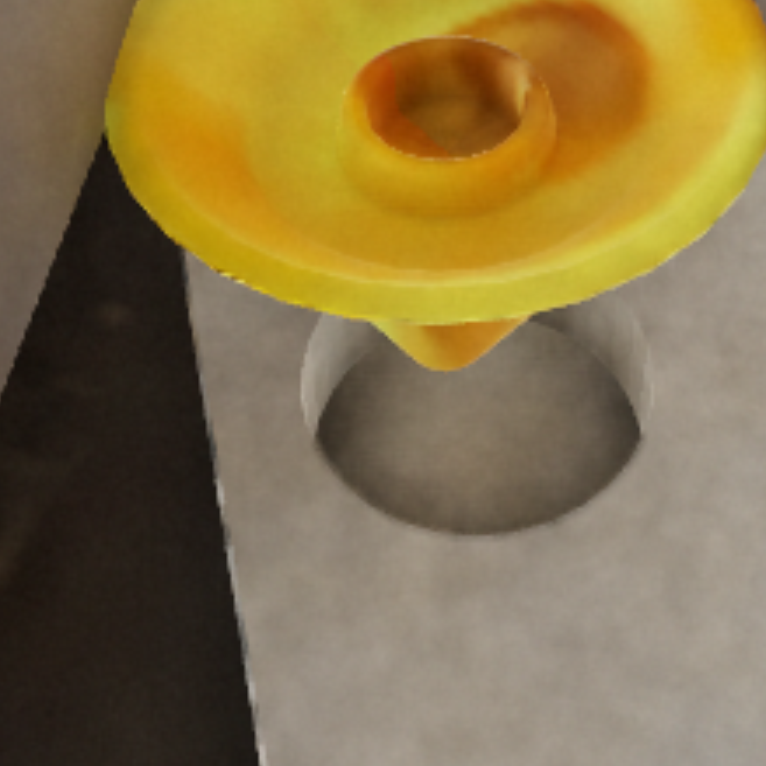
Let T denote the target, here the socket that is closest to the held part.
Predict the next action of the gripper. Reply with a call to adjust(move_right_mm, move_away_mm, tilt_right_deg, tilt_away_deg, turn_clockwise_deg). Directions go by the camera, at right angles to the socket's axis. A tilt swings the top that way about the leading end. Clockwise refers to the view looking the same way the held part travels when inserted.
adjust(1.8, 4.7, 0, -1, 0)
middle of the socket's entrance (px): (478, 370)
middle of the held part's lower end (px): (450, 250)
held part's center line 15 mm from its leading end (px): (444, 72)
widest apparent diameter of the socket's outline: 353 px
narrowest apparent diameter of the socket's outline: 298 px
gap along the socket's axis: 19.2 mm
